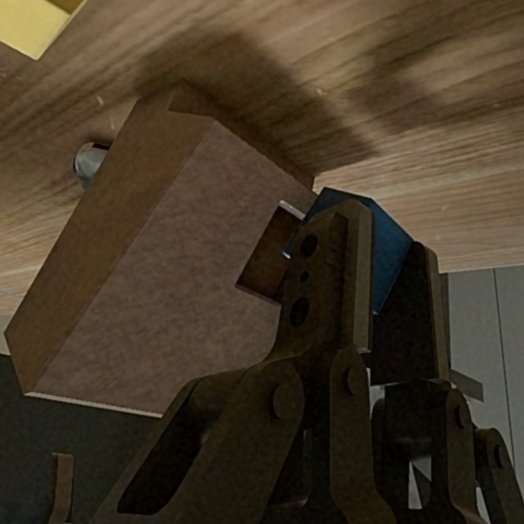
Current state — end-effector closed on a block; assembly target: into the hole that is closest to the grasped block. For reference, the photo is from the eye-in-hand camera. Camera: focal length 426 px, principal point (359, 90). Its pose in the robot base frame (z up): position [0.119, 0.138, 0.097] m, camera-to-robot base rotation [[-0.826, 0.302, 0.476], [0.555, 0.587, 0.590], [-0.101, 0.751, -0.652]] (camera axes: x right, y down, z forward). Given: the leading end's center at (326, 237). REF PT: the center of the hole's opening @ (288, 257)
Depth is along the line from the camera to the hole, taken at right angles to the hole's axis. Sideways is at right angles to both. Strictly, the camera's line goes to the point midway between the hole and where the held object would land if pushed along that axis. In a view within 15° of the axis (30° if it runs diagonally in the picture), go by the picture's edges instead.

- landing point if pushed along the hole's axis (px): (312, 231)

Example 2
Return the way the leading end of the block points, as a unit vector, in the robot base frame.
[0.90, 0.12, -0.41]

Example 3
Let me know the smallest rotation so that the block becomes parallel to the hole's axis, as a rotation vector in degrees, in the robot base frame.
[-3, -1, -6]

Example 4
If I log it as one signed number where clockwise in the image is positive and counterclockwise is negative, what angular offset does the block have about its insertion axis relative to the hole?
6.3°

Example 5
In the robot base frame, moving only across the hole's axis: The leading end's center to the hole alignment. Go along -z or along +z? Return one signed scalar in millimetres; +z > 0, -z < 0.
10.5
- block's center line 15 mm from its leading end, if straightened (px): (357, 249)

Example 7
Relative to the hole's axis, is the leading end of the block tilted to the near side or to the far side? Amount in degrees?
7.0 degrees to the far side

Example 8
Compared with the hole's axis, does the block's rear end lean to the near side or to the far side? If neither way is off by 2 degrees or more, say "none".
near side

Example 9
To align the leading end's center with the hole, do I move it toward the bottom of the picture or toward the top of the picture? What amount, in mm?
11.0 mm down

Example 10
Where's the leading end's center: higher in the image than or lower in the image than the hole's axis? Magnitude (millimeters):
11.0 mm higher
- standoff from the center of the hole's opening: 7.4 mm

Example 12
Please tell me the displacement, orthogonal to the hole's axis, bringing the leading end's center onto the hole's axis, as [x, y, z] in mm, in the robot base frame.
[4.5, -4.9, 10.5]

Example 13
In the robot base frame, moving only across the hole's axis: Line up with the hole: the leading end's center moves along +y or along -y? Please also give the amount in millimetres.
4.9 mm -y
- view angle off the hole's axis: 42.1 degrees
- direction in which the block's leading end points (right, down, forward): [-0.64, 0.03, 0.77]
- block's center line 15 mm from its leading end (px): (353, 248)
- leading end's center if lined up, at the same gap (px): (301, 264)

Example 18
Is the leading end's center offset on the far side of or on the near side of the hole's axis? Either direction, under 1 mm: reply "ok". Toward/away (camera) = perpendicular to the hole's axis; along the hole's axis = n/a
far side

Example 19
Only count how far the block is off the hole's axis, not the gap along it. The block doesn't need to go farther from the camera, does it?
No, it doesn't.
